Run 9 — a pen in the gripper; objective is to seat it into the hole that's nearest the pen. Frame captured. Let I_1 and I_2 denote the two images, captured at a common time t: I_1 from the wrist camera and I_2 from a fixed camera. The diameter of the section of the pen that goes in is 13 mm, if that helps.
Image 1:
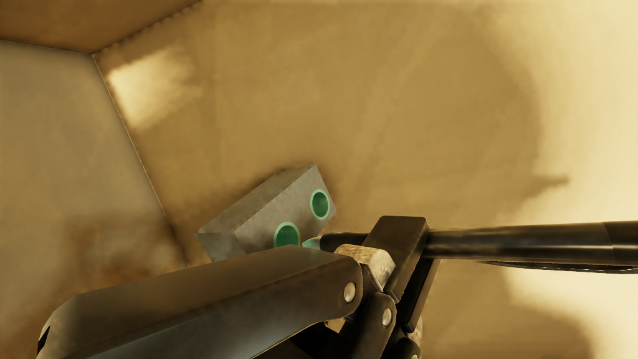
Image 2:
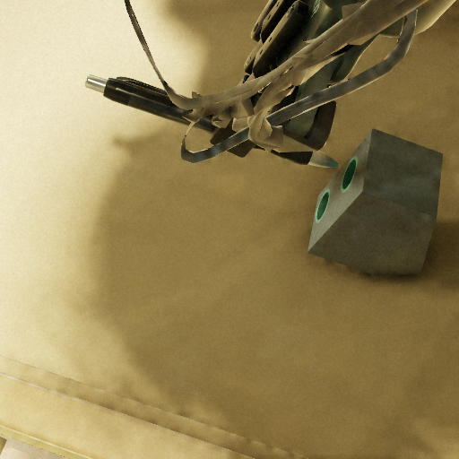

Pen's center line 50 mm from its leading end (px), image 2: (253, 136)
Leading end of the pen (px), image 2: (338, 165)
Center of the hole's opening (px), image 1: (287, 240)
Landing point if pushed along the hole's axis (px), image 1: (296, 244)
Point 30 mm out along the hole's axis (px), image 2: (298, 156)
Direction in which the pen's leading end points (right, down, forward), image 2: [0.94, 0.30, 0.14]
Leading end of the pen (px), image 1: (303, 244)

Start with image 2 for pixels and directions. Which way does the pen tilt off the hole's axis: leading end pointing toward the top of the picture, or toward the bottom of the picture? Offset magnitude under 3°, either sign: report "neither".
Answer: neither
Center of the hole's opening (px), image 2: (349, 174)

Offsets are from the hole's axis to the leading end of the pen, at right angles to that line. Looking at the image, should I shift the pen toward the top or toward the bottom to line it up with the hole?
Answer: Shift it toward the bottom of the image.

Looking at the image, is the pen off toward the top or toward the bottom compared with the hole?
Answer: It's off toward the top of the image.
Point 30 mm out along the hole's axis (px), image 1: (328, 240)
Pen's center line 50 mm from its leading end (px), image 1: (382, 243)
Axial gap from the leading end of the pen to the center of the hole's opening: 6 mm

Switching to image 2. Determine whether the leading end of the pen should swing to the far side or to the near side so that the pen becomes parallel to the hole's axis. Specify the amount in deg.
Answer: 0°

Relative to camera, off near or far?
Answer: Far

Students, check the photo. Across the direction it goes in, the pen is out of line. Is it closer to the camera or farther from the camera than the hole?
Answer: Farther
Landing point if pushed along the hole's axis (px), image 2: (347, 168)

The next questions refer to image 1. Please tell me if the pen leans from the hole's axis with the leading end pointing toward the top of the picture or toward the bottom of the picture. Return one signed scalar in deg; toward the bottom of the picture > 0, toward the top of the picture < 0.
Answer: +1
